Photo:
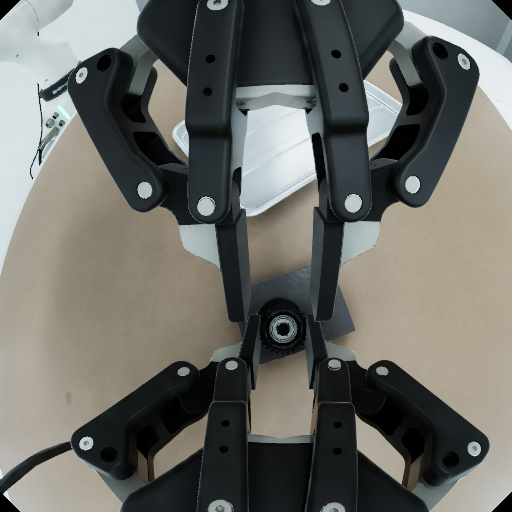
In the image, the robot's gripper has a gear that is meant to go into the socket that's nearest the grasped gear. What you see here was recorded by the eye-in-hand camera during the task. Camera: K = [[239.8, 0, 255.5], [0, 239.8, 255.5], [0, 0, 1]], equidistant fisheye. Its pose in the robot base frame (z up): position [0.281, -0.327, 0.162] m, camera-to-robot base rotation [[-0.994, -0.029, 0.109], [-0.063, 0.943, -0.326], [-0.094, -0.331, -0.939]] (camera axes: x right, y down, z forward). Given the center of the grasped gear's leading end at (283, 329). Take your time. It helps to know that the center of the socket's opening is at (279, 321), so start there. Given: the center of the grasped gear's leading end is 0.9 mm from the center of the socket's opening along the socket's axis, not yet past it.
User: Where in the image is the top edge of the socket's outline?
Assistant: (279, 296)
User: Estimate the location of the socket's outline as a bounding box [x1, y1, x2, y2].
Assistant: [255, 296, 304, 345]
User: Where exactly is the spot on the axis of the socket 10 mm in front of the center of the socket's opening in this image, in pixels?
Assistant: (280, 319)
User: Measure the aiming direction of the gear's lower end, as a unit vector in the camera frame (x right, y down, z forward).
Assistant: [0.11, 0.33, 0.94]
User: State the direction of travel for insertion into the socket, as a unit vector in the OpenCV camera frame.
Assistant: [0.09, 0.33, 0.94]
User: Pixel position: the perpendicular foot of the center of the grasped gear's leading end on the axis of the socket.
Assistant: (279, 320)
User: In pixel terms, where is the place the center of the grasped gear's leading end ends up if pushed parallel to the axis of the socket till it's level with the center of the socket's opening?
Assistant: (283, 329)
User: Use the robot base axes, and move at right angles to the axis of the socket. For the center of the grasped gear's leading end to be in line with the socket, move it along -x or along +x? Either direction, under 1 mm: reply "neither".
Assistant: +x
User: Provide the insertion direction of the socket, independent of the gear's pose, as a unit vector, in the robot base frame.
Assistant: [0.00, 0.00, -1.00]
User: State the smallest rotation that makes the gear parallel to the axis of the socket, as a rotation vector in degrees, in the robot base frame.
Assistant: [0, -1, 0]
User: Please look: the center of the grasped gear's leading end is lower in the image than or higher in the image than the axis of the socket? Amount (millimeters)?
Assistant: 5.3 mm lower
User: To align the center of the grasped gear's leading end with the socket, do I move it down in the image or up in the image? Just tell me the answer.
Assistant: up
